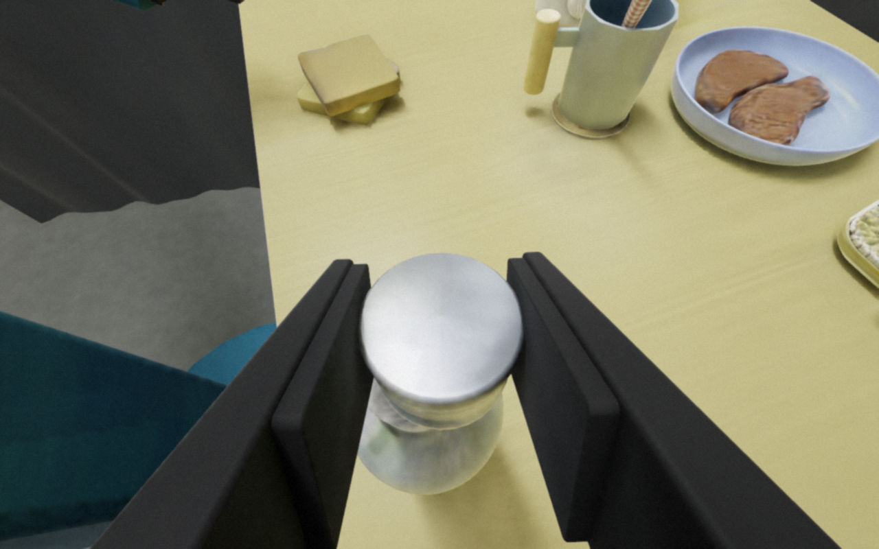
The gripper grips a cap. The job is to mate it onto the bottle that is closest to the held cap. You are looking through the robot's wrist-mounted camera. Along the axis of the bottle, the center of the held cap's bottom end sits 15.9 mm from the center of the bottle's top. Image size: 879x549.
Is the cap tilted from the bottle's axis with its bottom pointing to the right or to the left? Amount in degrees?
1.3° left
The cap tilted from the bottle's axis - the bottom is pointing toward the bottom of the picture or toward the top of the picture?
Down
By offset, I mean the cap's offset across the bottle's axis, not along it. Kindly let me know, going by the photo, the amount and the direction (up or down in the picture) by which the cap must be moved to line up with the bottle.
Up, 1.3 mm
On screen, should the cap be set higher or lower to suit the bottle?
higher
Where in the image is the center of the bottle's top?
[408, 371]
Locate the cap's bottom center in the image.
[441, 361]
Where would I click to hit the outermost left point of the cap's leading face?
[377, 361]
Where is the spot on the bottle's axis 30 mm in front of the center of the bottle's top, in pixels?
[390, 336]
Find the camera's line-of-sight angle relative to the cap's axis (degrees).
19.6
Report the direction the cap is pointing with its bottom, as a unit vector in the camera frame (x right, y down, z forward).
[0.02, 0.55, 0.83]
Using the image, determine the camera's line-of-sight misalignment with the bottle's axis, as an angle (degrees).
14.1
